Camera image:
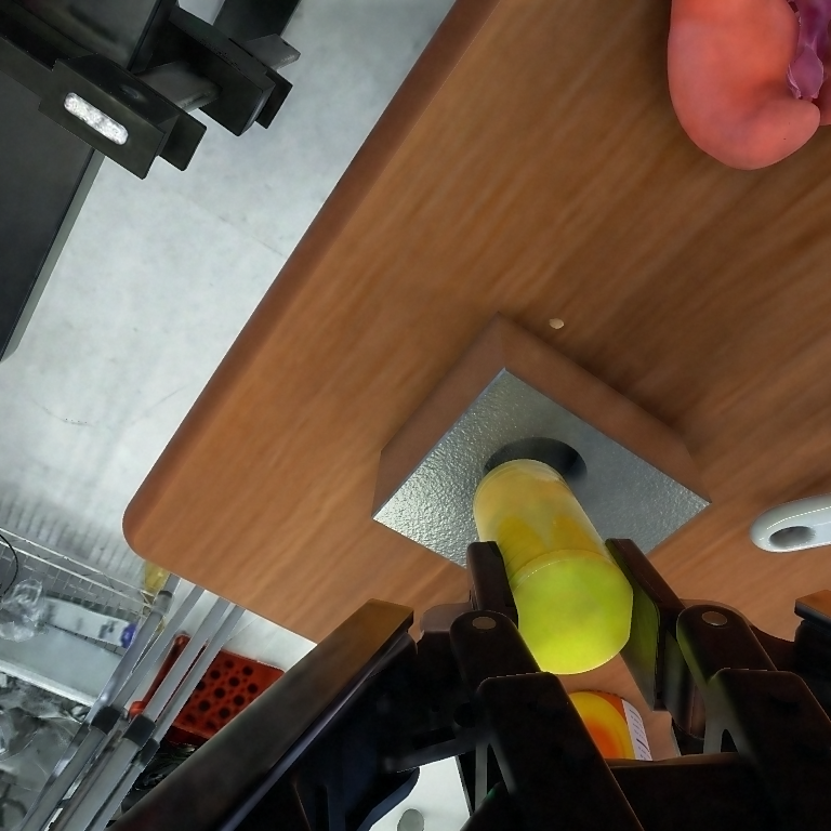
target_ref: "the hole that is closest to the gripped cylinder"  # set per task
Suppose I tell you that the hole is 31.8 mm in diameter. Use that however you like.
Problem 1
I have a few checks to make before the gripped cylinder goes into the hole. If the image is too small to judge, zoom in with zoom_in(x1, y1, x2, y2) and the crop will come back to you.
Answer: zoom_in(270, 330, 740, 800)
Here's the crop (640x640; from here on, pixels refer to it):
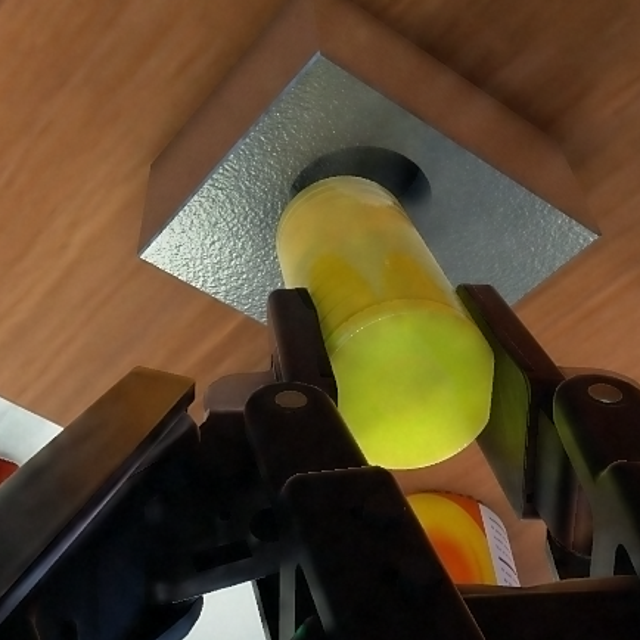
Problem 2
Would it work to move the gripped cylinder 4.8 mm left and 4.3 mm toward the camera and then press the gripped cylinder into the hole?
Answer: Not yet. That move goes the wrong way. Tilt the gripped cylinder's rear end 7° left and 16° away from the camera, pivoting on its leading end. Shift the gripped cylinder 4.8 mm right and 4.3 mm toward the camera. Then slide it straight in.
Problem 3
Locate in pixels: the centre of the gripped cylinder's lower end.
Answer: [341, 237]
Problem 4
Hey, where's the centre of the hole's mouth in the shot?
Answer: [359, 204]
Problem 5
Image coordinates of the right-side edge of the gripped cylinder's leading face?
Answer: [407, 226]
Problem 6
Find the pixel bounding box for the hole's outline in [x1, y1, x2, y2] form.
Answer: [287, 146, 432, 258]
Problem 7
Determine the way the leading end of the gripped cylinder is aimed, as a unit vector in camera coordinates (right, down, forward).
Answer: [-0.03, -0.28, 0.96]
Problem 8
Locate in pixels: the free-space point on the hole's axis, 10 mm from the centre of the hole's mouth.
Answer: [363, 234]
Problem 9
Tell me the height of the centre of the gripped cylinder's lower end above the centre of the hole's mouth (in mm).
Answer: 5.4
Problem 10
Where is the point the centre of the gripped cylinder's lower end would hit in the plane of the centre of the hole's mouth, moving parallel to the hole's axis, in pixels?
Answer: [339, 221]
